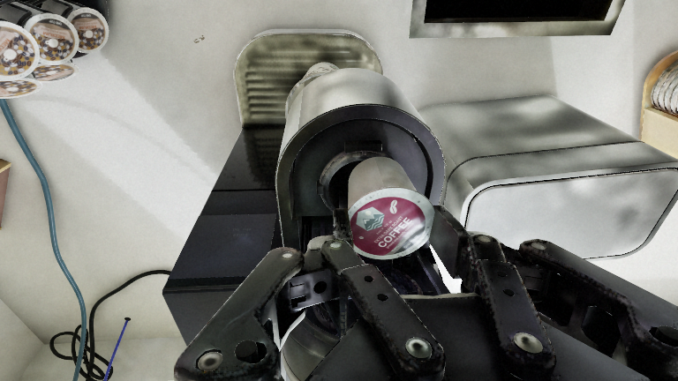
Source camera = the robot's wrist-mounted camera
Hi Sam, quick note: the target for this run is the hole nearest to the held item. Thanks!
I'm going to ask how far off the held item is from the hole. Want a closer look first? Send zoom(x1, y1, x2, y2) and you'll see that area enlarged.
zoom(280, 100, 440, 260)
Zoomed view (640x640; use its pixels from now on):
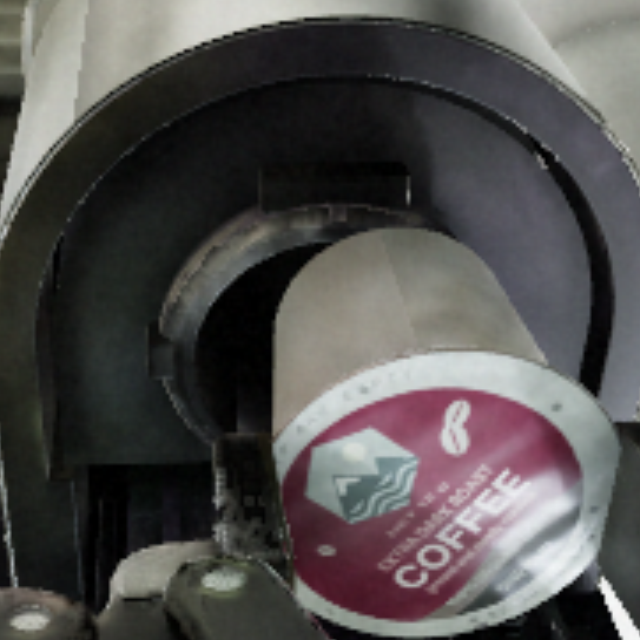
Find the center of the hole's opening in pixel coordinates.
(328, 360)
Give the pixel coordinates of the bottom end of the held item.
(388, 326)
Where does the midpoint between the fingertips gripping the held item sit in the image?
(429, 483)
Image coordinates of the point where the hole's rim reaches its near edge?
(298, 246)
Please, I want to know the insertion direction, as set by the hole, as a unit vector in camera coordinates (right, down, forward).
[-0.06, -0.56, 0.83]
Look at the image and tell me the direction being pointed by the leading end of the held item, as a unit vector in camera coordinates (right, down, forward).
[-0.05, -0.56, 0.83]
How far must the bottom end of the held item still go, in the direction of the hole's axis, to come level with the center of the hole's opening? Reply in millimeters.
7.2 mm
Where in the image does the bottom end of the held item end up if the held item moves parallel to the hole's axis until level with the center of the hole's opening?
(381, 303)
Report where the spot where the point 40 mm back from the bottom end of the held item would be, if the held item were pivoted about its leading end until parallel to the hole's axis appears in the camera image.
(434, 484)
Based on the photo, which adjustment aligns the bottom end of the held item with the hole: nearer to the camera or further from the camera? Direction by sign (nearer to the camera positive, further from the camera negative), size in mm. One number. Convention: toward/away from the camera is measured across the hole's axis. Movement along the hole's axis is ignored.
-8.7
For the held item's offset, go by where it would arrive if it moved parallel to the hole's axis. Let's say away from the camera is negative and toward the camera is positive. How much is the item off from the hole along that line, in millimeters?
+8.7 mm
